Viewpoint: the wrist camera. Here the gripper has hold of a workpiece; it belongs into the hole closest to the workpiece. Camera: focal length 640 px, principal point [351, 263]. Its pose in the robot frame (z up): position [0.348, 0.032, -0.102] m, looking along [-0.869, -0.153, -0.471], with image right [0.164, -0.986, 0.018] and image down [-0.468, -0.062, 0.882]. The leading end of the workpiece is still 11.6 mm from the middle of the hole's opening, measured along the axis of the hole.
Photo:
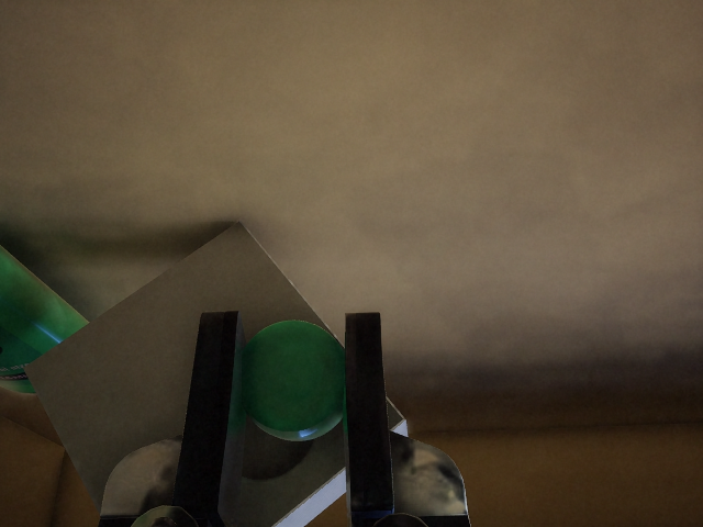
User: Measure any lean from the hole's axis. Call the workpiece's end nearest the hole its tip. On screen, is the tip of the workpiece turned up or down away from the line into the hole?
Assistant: up

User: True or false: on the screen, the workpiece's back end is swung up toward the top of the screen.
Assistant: False

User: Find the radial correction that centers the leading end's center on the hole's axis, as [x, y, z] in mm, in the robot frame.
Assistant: [-2.6, 9.4, 5.1]

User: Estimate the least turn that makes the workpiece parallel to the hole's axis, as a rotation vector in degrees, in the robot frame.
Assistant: [-2, 7, 4]

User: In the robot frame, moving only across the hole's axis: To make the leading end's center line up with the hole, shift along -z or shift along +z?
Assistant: +z

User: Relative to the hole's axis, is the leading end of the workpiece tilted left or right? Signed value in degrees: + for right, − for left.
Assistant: -5

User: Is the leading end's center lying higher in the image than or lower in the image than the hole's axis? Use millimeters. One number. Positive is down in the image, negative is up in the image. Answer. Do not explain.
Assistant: -5.3

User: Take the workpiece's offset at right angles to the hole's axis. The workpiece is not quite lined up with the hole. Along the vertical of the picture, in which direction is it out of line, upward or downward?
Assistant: Upward
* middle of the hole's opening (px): [264, 425]
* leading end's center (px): [298, 386]
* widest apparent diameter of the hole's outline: 109 px
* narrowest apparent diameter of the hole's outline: 99 px
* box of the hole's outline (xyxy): [213, 374, 316, 479]
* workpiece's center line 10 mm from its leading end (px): [293, 377]
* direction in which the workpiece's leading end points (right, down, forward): [0.02, 0.35, 0.94]
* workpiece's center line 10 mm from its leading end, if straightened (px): [289, 371]
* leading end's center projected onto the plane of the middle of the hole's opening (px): [307, 401]
